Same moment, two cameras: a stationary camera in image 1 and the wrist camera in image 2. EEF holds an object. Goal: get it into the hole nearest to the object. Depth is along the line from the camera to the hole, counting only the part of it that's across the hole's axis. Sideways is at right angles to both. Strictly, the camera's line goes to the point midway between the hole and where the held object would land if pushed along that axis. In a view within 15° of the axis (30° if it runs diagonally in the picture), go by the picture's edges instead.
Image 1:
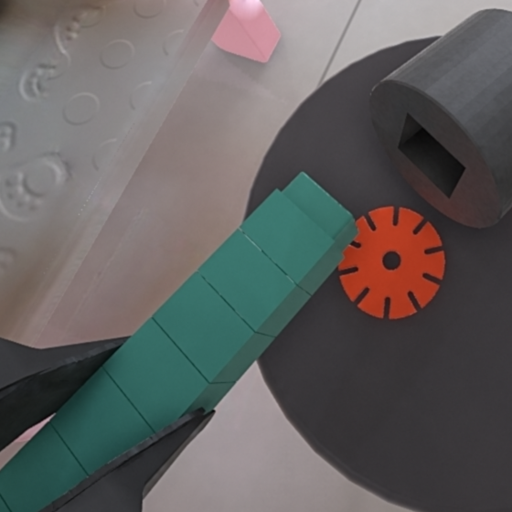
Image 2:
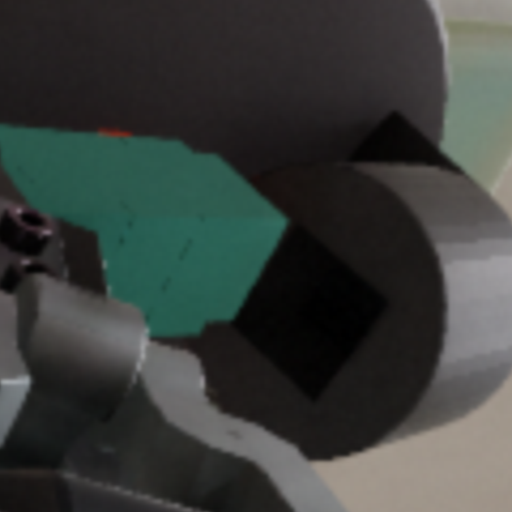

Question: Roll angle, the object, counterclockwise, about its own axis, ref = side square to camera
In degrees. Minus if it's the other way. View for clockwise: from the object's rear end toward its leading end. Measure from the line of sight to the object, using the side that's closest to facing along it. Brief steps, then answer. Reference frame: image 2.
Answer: Across its leading end, its midline runs from [196, 286] to [252, 185]
Square to the camera, that would run from [221, 298] to [226, 175]
So it's rolled about 35° clockwise
So: -35

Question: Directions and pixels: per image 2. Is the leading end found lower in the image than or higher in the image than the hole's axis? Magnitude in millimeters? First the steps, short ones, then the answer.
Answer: Leading end at [224, 236], hole at [306, 312]
Gap along the axis ≈ 26.0 mm
Pushed straight in, it lands at [305, 233]
Its miss has a component of 78.6 px up in the image
Scale that way ≈ 6.05 px/mm
Offset = 78.6 / 6.05 = 13.0 mm
So: Higher, 13.0 mm

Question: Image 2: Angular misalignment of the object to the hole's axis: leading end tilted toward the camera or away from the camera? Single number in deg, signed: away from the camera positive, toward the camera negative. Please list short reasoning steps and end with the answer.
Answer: Leading end at [224, 236]
20 mm back along its center line: [129, 235]
If it were straight, that would be at [150, 238]
The difference has a component of 21.8 px away from the camera
At about 5.9 px/mm, that's 21.8 / 5.9 = 3.7 mm
Its rear end leans asin(3.7 / 20) = 11° that way, so its leading end points toward the camera
So: -11

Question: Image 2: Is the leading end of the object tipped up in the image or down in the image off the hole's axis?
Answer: Down

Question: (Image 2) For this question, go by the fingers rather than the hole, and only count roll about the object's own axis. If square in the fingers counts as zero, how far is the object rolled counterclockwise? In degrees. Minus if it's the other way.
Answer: 1
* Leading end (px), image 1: [331, 202]
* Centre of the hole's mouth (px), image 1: [429, 157]
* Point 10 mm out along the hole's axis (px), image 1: [403, 179]
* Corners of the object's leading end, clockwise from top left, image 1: [301, 170], [353, 215], [360, 233], [313, 191]
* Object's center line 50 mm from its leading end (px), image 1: [183, 363]
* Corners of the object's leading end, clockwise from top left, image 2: [215, 151], [291, 221], [232, 323], [161, 250]
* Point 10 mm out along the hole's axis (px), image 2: [276, 316]
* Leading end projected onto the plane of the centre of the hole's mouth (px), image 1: [400, 145]

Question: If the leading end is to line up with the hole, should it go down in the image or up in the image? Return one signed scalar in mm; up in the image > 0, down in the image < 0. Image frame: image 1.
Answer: -7.7

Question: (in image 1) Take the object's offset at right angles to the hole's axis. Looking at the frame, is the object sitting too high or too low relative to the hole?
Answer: Too high
